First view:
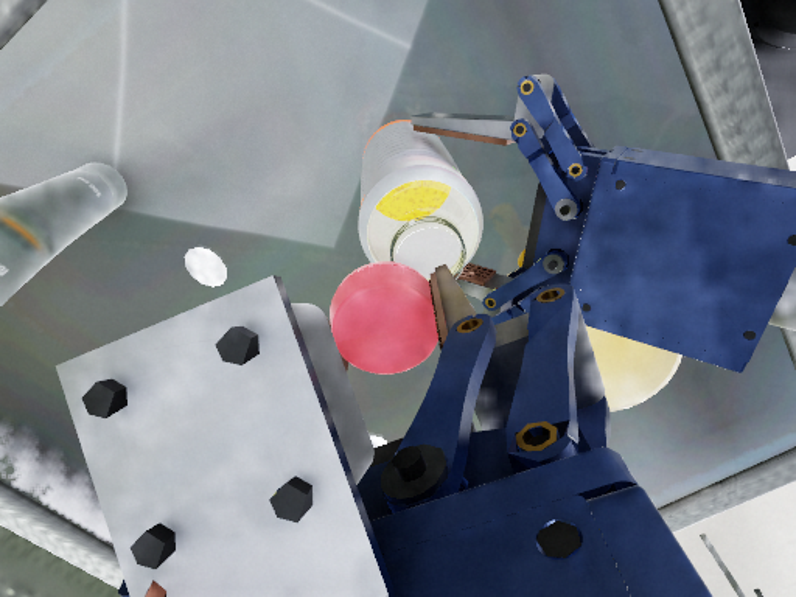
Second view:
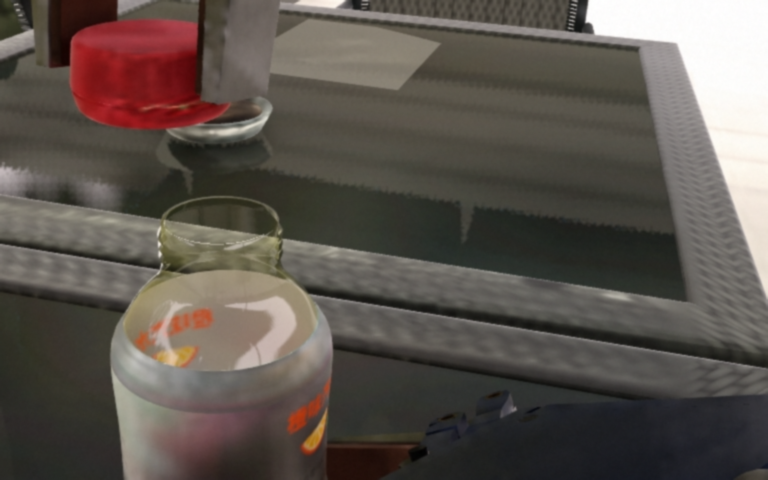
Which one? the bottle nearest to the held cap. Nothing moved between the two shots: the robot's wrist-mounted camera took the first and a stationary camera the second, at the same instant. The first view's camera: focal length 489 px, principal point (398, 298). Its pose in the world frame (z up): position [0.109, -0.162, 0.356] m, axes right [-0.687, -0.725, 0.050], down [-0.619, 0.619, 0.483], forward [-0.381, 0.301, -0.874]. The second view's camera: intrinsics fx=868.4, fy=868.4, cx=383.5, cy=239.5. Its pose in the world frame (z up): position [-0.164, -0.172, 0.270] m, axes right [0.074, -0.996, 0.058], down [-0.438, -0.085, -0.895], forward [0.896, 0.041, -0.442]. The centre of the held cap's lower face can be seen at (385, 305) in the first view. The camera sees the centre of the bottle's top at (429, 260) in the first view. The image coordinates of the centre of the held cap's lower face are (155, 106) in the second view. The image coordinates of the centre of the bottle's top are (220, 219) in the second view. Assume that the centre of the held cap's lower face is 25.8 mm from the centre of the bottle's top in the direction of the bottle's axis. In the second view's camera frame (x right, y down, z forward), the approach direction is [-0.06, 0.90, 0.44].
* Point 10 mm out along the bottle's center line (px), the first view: (432, 271)
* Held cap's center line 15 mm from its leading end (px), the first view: (386, 327)
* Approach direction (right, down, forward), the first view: [-0.05, -0.48, 0.87]
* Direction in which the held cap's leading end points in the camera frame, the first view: [-0.05, -0.49, 0.87]
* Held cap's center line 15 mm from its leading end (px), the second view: (151, 46)
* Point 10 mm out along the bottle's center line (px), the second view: (219, 183)
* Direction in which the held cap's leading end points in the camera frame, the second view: [-0.06, 0.89, 0.45]
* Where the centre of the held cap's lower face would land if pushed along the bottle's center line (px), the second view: (161, 200)
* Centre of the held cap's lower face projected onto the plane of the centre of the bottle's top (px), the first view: (383, 274)

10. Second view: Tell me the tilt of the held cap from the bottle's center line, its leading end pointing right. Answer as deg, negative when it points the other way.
0

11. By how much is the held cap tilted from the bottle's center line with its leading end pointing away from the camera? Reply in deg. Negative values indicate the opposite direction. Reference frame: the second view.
0

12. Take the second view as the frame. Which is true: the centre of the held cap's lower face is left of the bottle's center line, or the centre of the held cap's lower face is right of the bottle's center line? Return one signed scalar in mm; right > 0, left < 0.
-14.8

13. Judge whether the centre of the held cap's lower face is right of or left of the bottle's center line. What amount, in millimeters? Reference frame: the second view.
Left, 14.8 mm

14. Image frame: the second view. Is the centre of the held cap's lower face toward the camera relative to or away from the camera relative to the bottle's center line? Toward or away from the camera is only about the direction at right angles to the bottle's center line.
Away

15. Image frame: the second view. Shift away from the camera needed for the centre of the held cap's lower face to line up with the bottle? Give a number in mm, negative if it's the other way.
-13.3
